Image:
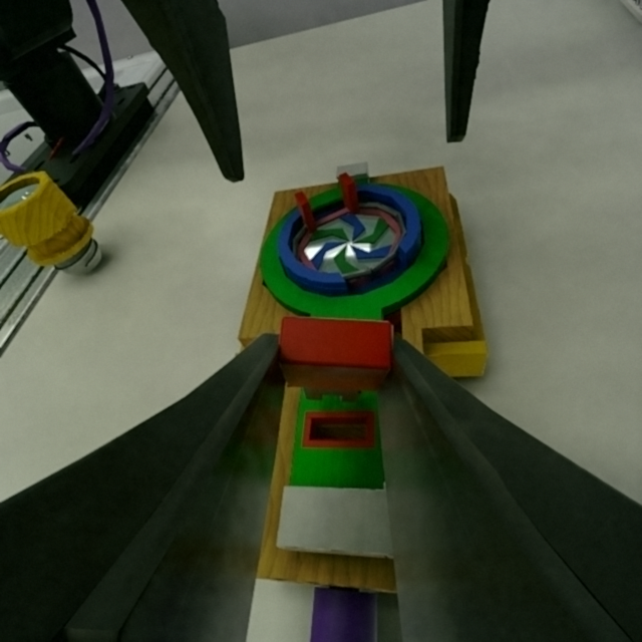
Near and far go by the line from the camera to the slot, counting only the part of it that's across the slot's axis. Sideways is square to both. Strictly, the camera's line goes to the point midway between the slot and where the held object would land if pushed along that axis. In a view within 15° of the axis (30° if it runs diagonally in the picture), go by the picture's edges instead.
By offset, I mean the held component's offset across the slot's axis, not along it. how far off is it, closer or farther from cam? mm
farther, 9 mm

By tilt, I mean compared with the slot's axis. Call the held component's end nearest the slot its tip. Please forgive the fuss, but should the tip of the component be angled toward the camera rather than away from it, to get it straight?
Yes

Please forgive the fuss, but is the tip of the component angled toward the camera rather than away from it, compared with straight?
No

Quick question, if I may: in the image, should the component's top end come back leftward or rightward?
It should come back 5° leftward.

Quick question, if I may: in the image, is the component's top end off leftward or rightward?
It is off 5° rightward.

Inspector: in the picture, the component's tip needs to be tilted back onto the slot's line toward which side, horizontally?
Right
